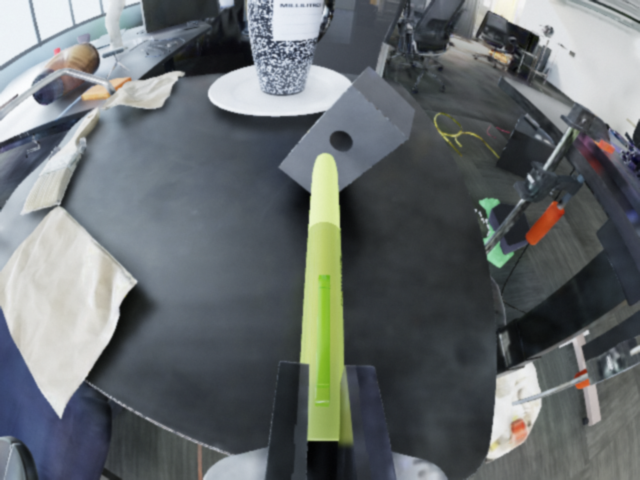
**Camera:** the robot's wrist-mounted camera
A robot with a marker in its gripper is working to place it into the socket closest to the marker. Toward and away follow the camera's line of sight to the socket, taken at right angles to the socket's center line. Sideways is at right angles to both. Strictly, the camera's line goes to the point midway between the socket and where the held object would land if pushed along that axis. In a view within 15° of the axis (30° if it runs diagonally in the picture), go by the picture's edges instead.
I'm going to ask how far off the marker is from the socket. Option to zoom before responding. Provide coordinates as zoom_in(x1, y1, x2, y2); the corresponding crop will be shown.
zoom_in(260, 70, 410, 220)
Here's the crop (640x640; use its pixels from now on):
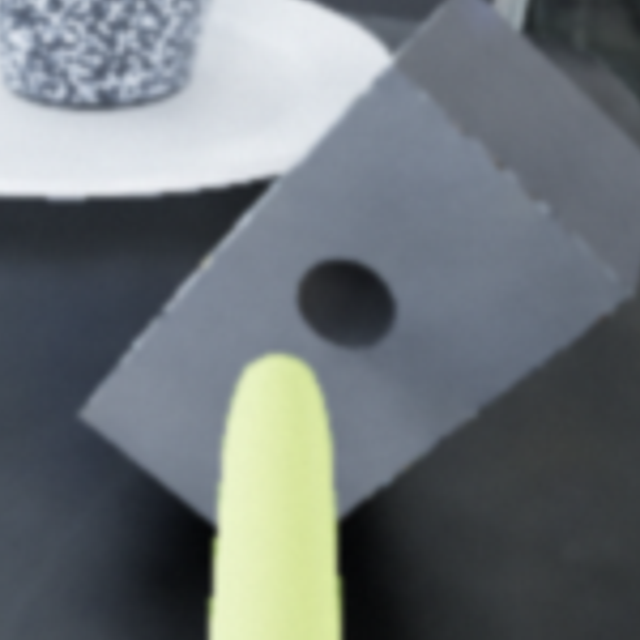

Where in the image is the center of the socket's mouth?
(346, 304)

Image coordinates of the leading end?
(278, 382)

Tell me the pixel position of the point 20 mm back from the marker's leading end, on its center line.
(277, 482)

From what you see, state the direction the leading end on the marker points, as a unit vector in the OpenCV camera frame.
[0.02, -0.76, 0.65]

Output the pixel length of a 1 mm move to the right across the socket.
7.1

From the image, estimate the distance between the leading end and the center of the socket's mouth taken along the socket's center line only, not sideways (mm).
28

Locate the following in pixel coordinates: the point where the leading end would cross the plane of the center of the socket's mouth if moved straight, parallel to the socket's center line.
(345, 277)

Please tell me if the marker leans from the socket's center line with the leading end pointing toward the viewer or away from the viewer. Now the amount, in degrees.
9° away

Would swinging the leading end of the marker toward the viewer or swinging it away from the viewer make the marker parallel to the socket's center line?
toward

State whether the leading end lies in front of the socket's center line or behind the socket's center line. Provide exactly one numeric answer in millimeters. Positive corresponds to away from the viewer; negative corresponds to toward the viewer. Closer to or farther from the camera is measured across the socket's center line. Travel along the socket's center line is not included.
-4

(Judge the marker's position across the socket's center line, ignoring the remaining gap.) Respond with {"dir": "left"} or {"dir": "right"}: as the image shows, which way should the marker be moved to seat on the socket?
{"dir": "right"}

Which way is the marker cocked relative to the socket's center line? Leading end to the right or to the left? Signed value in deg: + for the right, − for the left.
-17
